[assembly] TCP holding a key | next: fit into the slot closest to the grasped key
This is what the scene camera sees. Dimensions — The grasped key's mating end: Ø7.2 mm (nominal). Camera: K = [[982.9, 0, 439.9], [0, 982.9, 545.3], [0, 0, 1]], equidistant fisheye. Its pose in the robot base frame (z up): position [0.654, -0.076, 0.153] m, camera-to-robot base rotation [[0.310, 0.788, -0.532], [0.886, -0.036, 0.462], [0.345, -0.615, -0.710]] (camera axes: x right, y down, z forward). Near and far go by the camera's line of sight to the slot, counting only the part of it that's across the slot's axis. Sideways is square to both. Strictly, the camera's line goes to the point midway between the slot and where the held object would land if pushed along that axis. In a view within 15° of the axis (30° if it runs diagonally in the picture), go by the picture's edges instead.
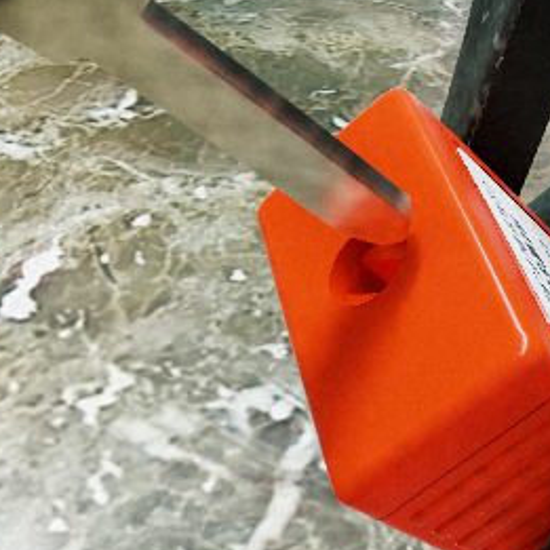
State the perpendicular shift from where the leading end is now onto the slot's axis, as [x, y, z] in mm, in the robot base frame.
[-1.0, -2.0, -3.4]
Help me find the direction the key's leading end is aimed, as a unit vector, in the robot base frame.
[0.07, 0.87, -0.48]
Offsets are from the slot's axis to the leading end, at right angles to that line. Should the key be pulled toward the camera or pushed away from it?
pushed
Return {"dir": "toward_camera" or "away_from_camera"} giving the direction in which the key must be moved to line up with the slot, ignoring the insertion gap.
{"dir": "away_from_camera"}
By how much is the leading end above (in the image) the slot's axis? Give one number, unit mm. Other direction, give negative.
3.5
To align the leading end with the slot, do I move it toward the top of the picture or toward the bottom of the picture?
Down
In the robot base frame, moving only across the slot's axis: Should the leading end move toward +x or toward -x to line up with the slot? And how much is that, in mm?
1.0 mm -x
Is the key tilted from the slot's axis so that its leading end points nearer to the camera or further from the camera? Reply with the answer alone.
Nearer
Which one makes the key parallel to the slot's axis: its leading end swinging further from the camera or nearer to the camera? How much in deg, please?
4.1° further
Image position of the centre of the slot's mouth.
(366, 262)
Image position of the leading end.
(398, 233)
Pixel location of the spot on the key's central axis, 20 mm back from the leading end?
(213, 95)
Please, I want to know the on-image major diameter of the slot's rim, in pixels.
99
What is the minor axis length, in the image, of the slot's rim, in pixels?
59
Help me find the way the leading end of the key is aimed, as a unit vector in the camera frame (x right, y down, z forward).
[0.63, 0.32, 0.71]
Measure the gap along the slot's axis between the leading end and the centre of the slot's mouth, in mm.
1.0
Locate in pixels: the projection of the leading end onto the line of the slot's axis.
(359, 257)
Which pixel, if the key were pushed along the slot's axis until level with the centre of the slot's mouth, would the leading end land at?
(405, 239)
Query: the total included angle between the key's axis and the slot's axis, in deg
4.2
